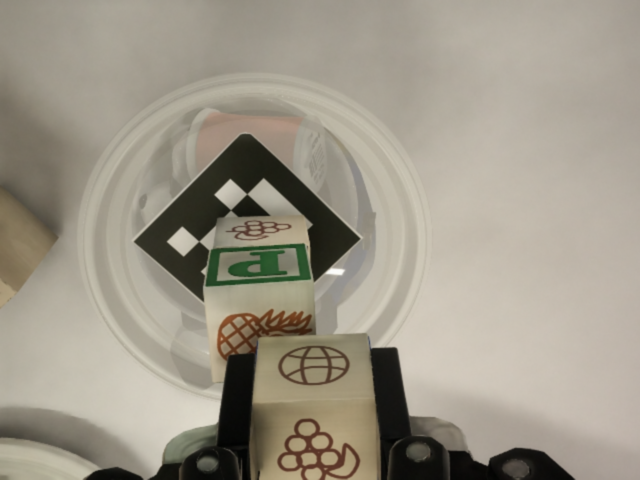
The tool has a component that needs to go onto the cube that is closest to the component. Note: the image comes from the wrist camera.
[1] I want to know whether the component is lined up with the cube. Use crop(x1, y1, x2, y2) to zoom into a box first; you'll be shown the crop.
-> crop(100, 120, 460, 480)
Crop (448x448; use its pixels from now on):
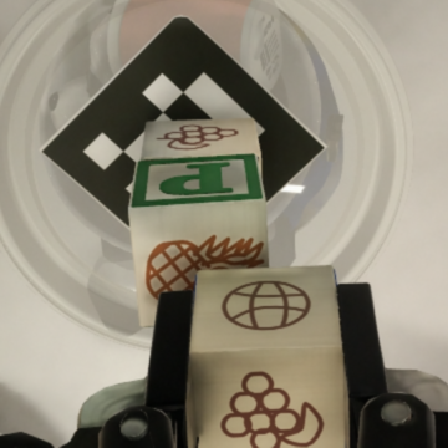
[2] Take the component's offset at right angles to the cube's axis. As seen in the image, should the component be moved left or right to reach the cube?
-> Left
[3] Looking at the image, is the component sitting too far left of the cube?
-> No
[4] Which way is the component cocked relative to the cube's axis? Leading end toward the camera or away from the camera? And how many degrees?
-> toward, 4°
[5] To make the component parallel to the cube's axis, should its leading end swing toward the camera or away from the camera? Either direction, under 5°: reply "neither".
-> neither
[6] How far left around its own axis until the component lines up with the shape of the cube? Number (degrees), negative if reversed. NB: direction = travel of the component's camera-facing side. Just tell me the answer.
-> 0
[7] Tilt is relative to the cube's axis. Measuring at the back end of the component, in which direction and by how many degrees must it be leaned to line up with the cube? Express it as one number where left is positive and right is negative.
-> -4°
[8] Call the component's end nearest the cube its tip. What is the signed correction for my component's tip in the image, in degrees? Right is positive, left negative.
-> -4°
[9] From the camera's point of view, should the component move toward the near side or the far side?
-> Toward the near side.
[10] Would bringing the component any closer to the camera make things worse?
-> No
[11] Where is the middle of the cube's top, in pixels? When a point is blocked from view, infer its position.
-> (201, 265)
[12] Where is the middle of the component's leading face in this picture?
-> (267, 324)
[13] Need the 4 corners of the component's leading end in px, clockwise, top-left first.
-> (195, 268), (334, 263), (335, 377), (204, 382)
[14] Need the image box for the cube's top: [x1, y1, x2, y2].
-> [126, 197, 272, 330]
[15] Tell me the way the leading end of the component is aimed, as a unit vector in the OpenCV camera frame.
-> [-0.02, -0.40, 0.92]
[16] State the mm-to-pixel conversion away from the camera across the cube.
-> 4.1
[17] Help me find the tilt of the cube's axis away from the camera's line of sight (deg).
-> 26°
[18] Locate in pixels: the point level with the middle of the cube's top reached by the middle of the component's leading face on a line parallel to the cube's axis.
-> (266, 313)
